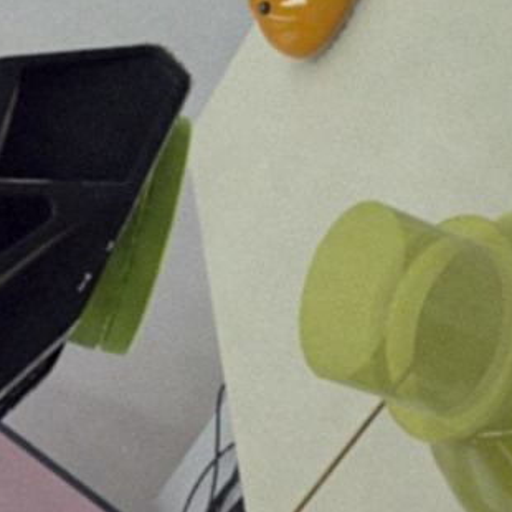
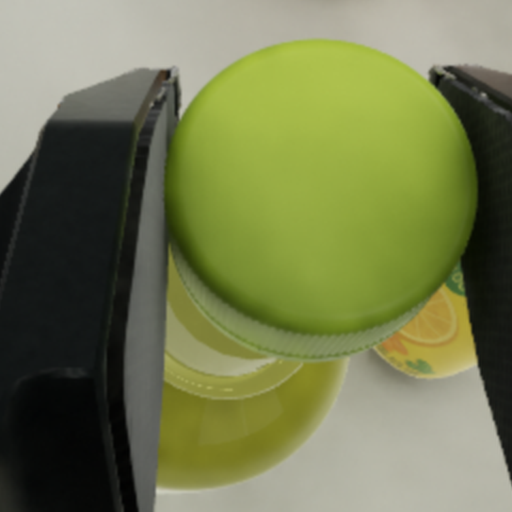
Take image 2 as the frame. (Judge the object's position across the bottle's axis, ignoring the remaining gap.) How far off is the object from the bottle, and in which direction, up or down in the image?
2 mm down
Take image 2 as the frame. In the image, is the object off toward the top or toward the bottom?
Bottom
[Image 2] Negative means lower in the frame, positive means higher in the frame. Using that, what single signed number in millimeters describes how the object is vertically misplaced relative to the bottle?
-2 mm
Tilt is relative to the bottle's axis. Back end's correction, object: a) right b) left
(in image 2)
a
